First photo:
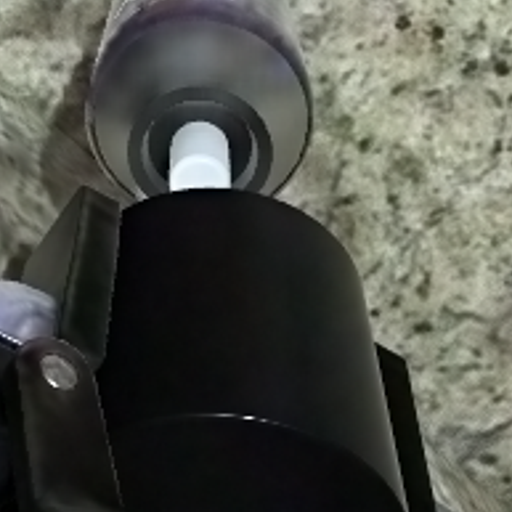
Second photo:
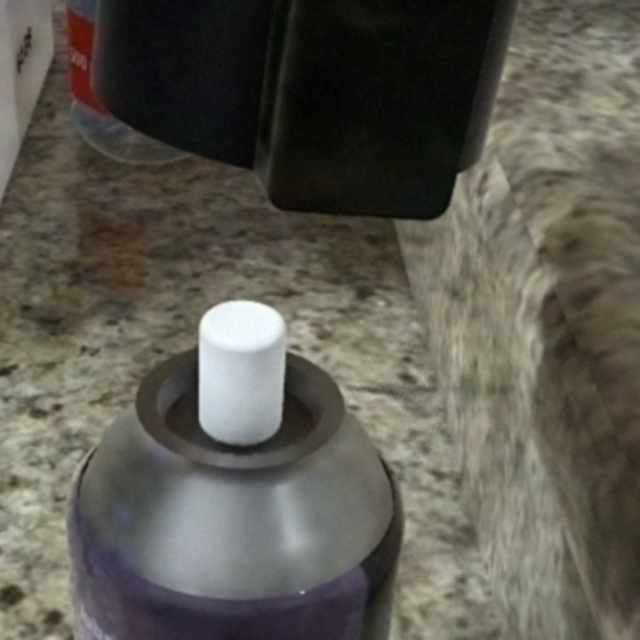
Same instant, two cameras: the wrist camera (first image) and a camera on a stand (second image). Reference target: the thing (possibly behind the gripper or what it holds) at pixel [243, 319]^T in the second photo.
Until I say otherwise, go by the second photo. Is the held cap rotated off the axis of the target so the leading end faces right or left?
Left
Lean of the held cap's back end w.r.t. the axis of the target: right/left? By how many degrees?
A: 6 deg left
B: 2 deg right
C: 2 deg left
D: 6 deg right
D
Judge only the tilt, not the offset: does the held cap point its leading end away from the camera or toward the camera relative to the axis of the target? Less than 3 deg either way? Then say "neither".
Toward
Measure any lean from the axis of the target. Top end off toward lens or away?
away
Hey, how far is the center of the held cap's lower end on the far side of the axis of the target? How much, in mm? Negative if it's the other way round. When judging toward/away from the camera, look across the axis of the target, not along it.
9
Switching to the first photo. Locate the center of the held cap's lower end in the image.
(212, 309)
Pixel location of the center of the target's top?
(199, 185)
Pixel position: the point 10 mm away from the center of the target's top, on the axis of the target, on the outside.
(199, 210)
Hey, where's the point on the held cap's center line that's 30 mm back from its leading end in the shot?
(216, 454)
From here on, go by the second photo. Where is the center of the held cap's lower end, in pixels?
(290, 110)
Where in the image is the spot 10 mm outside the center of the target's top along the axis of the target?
(245, 256)
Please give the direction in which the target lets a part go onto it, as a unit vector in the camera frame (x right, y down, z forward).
[-0.07, 0.80, 0.60]
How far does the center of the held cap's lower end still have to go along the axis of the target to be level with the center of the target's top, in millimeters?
27 mm
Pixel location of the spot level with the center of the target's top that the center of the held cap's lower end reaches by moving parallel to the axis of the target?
(280, 288)
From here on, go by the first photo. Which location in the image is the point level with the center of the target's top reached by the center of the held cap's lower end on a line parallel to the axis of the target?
(211, 230)
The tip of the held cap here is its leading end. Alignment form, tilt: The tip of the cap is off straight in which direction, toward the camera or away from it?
The tip is off straight by 9° toward the camera.
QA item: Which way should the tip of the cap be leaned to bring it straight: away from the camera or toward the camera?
The tip should be leaned 9° away from the camera.
